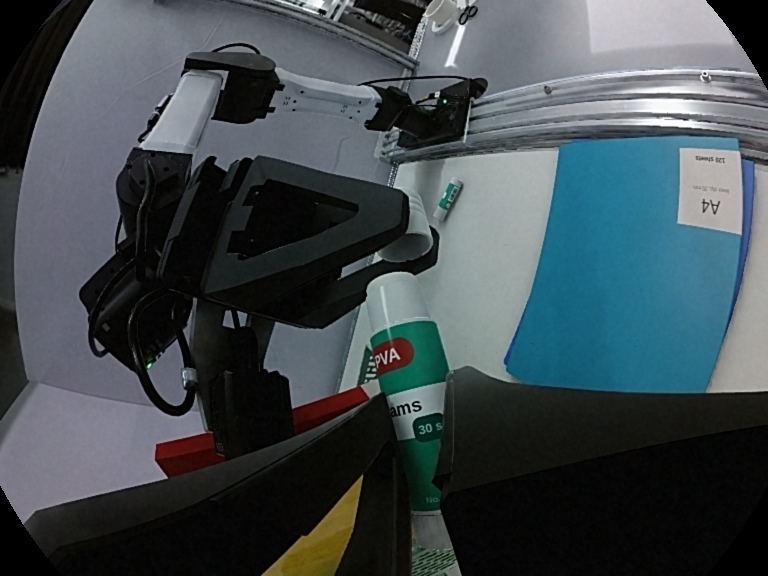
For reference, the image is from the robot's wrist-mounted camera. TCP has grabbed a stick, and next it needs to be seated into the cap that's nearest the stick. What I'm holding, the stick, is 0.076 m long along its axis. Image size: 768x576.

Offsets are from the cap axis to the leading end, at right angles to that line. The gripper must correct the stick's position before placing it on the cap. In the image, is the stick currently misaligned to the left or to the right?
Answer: To the left
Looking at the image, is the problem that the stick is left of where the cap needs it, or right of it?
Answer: It's left of it.
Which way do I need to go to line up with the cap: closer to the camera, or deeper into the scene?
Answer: Deeper into the scene.
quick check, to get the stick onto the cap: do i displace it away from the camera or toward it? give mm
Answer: away from the camera, 6.1 mm
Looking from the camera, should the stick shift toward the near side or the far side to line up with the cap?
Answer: Far side
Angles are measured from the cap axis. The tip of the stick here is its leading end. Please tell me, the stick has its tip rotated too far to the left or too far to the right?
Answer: Too far to the left.
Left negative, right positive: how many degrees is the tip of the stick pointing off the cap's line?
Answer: -4°
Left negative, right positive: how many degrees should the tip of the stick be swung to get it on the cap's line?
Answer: 4°
